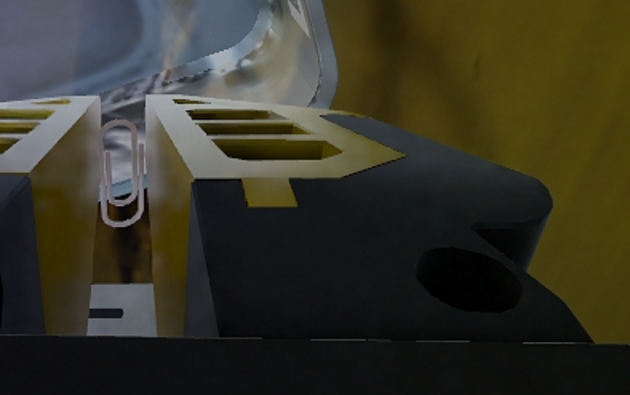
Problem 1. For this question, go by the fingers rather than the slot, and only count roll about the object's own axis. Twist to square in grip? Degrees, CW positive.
+14°
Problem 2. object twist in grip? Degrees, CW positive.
-14°
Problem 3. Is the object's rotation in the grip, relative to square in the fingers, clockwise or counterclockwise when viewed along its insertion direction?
Counterclockwise
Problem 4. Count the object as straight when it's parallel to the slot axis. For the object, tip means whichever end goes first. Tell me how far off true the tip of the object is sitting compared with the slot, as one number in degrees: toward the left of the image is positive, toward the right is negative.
4°
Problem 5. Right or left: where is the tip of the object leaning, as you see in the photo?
left
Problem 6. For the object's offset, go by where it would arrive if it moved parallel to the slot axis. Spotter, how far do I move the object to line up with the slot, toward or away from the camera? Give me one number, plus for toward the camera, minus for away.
+7.3 mm
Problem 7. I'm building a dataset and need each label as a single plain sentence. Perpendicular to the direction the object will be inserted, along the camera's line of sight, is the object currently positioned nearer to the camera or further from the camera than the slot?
It is positioned further from the camera.
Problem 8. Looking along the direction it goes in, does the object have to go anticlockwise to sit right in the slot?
No
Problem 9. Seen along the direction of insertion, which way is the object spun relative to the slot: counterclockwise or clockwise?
It's spun counterclockwise.
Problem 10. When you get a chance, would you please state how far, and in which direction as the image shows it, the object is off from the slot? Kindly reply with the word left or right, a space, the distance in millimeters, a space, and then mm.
right 7.6 mm
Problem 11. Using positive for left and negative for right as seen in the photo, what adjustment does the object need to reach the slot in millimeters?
+7.6 mm
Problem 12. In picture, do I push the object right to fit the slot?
No
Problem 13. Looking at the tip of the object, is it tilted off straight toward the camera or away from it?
Away
